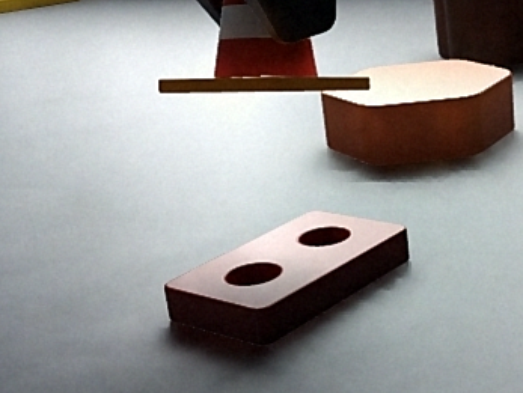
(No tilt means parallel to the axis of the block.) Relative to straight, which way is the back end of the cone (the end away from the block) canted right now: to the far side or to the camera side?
Far side
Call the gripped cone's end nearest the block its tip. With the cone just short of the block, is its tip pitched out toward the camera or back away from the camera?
Out toward the camera
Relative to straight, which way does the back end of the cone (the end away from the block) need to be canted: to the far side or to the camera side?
Camera side
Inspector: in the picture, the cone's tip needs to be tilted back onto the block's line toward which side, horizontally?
Right
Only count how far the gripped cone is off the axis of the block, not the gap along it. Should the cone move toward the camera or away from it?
toward
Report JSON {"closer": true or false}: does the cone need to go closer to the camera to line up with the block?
{"closer": true}
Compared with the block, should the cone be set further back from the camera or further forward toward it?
Further forward
